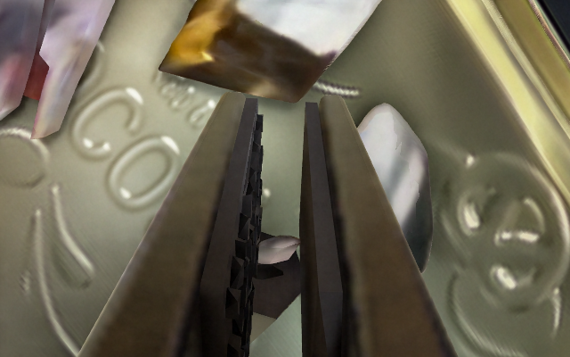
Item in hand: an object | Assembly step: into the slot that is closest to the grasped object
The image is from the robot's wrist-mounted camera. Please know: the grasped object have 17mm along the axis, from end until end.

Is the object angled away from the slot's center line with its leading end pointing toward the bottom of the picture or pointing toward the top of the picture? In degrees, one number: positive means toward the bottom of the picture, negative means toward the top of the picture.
-8.2
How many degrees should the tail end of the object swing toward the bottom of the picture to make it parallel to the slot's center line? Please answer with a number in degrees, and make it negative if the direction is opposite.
-8.2
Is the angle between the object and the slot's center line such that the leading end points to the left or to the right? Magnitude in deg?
5.9° right
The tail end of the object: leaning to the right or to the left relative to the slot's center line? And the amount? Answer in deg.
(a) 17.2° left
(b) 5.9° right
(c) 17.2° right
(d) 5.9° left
d
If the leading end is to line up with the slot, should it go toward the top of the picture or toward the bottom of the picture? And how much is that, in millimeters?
2.3 mm down
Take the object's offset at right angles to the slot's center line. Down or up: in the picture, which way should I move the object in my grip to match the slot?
down
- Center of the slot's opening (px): (262, 271)
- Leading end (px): (269, 259)
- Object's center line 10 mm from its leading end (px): (276, 248)
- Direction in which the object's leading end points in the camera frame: [-0.16, 0.34, 0.93]
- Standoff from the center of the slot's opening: 0.7 mm
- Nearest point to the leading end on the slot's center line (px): (263, 270)
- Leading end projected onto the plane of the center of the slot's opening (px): (268, 260)
